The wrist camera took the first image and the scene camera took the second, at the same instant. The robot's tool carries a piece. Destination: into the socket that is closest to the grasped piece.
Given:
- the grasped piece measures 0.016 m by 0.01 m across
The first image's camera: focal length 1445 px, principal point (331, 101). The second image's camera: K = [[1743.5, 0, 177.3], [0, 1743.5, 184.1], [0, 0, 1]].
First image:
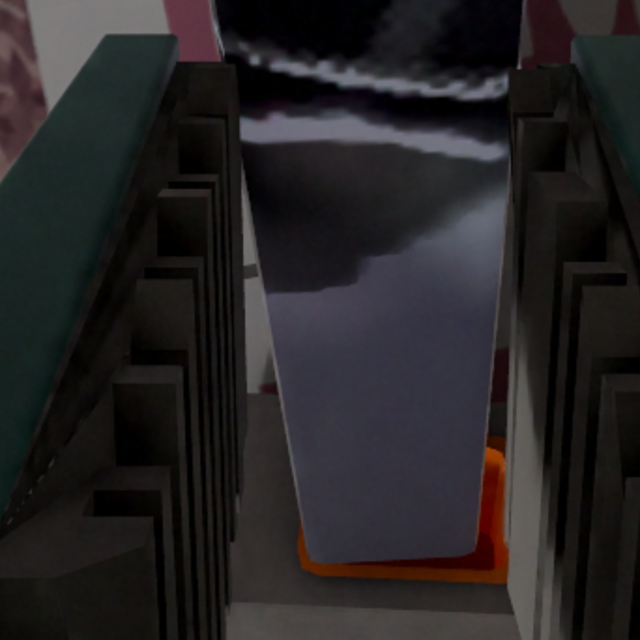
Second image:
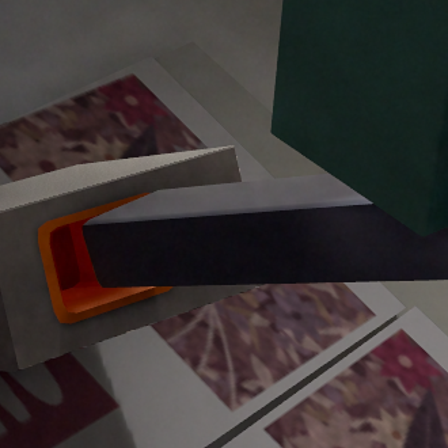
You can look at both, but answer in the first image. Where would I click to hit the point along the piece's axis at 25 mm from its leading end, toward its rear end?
(384, 395)
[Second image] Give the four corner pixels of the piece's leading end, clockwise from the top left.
(75, 223), (162, 186), (182, 252), (97, 291)
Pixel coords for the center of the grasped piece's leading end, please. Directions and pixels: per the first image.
(389, 511)
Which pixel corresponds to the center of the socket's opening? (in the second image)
(109, 256)
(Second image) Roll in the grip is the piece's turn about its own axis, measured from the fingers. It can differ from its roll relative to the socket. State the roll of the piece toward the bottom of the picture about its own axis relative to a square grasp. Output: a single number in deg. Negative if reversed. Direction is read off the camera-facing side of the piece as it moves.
3
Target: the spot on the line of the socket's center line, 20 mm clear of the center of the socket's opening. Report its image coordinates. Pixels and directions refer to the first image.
(415, 416)
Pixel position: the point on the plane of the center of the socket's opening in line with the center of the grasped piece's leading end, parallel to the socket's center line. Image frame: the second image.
(118, 239)
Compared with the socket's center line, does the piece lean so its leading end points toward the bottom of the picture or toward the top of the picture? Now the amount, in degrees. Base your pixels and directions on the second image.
0°
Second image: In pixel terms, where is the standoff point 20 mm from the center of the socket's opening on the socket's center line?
(193, 253)
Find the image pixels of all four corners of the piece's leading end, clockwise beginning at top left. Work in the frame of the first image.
(303, 466), (468, 457), (479, 559), (306, 568)
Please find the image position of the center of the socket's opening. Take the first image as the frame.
(413, 504)
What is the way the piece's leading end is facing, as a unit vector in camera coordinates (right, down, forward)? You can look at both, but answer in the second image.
[-0.60, 0.06, 0.80]
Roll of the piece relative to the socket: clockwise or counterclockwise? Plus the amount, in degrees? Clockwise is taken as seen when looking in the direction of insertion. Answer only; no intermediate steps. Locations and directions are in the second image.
5° counterclockwise
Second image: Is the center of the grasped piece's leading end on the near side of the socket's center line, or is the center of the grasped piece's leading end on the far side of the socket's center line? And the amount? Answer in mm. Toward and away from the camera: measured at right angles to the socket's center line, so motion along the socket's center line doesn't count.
2 mm to the far side
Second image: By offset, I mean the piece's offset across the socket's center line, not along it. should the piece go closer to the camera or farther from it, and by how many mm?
closer to the camera, 2 mm
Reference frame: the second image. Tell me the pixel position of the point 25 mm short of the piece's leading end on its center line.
(242, 231)
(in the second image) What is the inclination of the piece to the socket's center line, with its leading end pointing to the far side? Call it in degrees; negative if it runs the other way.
-1
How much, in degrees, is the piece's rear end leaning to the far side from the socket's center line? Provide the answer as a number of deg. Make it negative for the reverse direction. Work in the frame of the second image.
1
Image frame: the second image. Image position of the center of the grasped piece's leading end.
(130, 238)
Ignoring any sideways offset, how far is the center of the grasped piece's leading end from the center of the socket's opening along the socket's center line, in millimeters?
3 mm
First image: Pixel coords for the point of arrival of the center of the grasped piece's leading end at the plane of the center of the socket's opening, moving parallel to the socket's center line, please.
(389, 523)
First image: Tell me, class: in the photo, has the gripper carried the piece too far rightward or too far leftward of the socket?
It has carried it too far leftward.
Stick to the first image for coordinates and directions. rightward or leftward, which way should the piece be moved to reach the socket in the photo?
rightward
